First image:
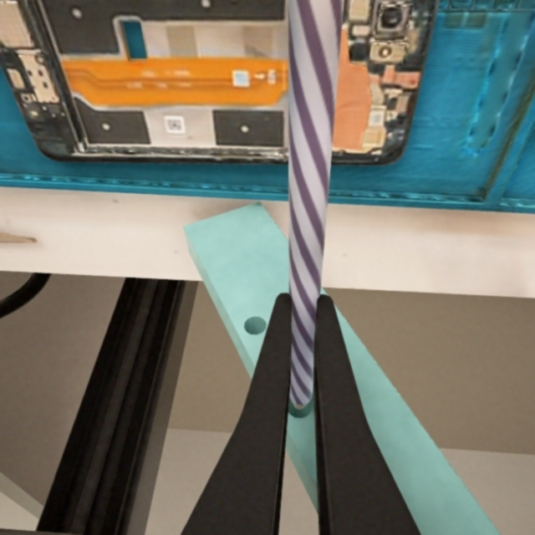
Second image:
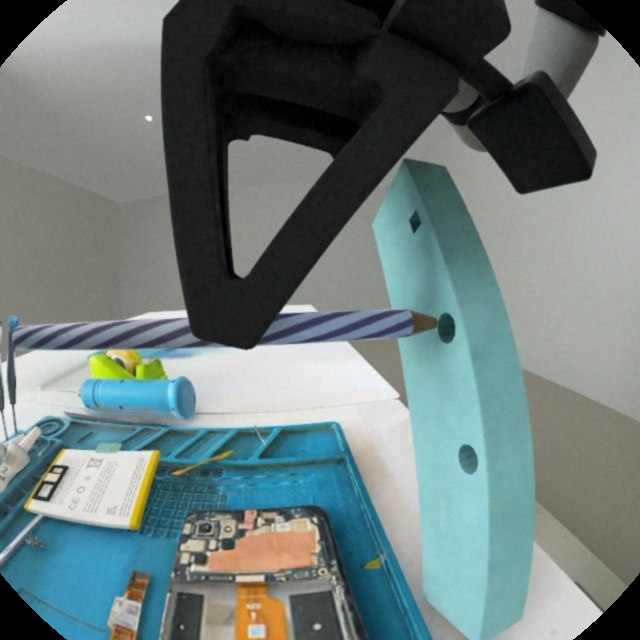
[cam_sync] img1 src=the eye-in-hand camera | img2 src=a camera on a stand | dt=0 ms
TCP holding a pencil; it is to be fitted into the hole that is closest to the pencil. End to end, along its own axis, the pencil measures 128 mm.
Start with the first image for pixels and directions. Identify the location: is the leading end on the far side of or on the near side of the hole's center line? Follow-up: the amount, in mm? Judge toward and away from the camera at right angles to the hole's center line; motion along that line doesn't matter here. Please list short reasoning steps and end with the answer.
The first image: leading end at (299, 405), hole at (299, 405)
The second image: leading end at (435, 322), hole at (446, 328)
Let g be the gap along the axis, d the offset away from the first image's camera, and s the offset to the right in the first image
s ≈ 0.0 mm
In the first image it looks 0.0 mm out along the axis: 0.43 g + 0.9 d = 0.0
In the second image it looks 3.0 mm out along the axis: 0.82 g + 0.14 d + 0.56 s = 3.0
Solving: g = 4.0 mm, d = -1.9 mm
Answer: 1.9 mm to the near side
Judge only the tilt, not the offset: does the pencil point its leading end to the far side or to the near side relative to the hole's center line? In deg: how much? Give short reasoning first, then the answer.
If it were straight, the pencil would be seen about 25° from end-on
It's seen about 25° from end-on
Its tail end leans 25 - 25 = 0°
Answer: 0 deg
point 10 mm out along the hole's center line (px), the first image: (299, 392)
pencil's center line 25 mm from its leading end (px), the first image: (300, 368)
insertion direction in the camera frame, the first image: [0.03, 0.67, 0.74]
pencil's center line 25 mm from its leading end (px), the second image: (349, 327)
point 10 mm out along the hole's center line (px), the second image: (416, 330)
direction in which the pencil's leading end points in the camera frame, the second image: [0.98, -0.04, 0.18]
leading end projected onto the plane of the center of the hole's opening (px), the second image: (446, 321)
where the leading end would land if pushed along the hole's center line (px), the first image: (299, 410)
